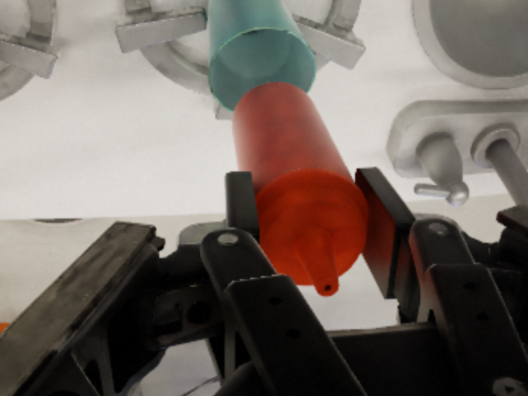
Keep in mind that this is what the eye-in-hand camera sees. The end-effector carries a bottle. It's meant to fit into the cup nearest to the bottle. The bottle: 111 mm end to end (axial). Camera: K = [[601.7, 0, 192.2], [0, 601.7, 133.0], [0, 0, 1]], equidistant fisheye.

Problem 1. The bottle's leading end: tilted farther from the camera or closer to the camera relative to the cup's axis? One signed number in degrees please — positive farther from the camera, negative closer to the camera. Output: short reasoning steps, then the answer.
If it were straight, the bottle would be seen about 40° from end-on
It's seen about 21° from end-on
Its tail end leans 40 - 21 = 19° closer to the camera, so its leading end points farther from the camera
Answer: +19
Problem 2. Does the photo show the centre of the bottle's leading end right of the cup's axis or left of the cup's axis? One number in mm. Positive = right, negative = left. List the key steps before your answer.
Leading end at [274, 122], cup at [262, 74]
Gap along the axis ≈ 34.4 mm
Pushed straight in, it lands at [261, 74]
Its miss has a component of 1.1 px left
Scale that way ≈ 2.24 px/mm
Offset = 1.1 / 2.24 = 0.5 mm
Answer: -0.5
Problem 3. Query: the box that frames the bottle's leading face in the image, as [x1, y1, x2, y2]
[231, 81, 317, 162]
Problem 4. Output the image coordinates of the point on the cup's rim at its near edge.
[250, 30]
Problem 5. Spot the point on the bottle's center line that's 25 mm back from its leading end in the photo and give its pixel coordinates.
[282, 146]
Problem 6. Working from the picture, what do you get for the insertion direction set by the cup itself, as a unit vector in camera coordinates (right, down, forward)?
[-0.06, -0.64, 0.77]
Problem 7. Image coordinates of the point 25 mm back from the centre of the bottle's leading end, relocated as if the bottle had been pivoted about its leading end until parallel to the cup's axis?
[286, 165]
